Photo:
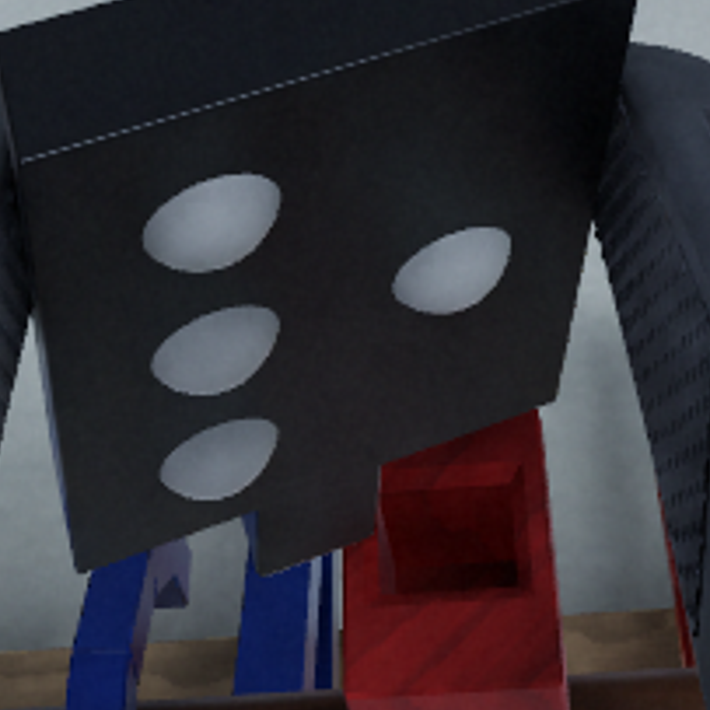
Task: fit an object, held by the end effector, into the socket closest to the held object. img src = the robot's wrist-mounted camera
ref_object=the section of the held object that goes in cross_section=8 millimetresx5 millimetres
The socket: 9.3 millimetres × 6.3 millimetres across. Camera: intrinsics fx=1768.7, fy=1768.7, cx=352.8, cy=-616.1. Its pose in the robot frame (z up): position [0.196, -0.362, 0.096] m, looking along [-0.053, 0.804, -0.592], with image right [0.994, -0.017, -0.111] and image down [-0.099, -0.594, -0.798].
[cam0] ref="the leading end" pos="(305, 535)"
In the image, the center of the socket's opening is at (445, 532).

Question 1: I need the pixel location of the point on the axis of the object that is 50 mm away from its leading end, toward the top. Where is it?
(320, 91)
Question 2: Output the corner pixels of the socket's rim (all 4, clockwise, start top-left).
(369, 480), (515, 470), (524, 587), (371, 597)
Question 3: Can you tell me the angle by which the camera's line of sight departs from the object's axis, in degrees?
21°
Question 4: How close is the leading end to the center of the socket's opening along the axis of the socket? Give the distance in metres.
0.0042 m
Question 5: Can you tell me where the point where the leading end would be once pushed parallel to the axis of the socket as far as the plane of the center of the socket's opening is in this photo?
(313, 560)
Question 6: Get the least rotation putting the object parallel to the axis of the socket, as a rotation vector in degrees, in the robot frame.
[1, -8, 0]
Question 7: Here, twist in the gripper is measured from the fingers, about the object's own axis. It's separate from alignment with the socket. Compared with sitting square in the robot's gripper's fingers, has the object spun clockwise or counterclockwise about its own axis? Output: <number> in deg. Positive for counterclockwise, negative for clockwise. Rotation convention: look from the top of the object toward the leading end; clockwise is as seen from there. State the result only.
19
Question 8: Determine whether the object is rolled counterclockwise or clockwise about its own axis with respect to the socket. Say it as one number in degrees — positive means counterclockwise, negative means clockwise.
18
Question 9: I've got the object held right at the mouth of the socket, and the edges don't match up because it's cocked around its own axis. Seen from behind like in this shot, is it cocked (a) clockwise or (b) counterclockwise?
b
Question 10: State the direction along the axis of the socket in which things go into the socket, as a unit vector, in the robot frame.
[0.00, 0.00, -1.00]
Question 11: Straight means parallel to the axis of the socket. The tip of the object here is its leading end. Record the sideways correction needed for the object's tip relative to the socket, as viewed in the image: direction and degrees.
Right, 8°
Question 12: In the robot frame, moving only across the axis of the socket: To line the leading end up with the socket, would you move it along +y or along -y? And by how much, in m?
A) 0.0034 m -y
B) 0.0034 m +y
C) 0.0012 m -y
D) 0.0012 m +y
D
